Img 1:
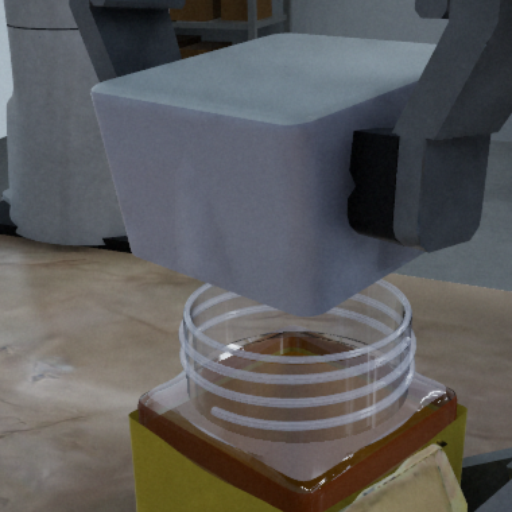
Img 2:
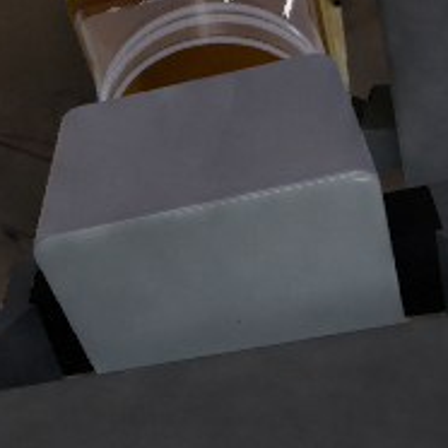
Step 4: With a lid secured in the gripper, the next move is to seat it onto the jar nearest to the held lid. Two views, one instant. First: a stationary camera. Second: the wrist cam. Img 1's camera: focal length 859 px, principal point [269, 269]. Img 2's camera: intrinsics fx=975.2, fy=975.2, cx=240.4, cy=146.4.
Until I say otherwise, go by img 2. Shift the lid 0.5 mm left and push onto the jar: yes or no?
No. Tilt the lid's back end 5° towards the camera, pivoting on its leading end. Then make that move, and slide it straight on.
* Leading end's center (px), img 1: [300, 237]
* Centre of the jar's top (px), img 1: [297, 304]
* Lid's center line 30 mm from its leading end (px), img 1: [288, 91]
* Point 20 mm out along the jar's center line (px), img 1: [296, 214]
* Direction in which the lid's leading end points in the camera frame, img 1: [0.09, 0.90, 0.42]
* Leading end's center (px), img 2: [225, 181]
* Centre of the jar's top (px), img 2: [219, 139]
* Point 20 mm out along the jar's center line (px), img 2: [224, 199]
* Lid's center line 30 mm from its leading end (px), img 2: [236, 299]
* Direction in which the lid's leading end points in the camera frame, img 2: [-0.07, -0.64, 0.76]
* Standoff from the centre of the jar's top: 15.2 mm
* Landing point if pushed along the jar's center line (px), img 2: [221, 137]
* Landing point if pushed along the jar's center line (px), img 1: [300, 304]
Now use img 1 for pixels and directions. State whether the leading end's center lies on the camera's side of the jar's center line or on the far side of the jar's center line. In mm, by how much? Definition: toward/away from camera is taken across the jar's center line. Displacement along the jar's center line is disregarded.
Camera's side, 0.1 mm
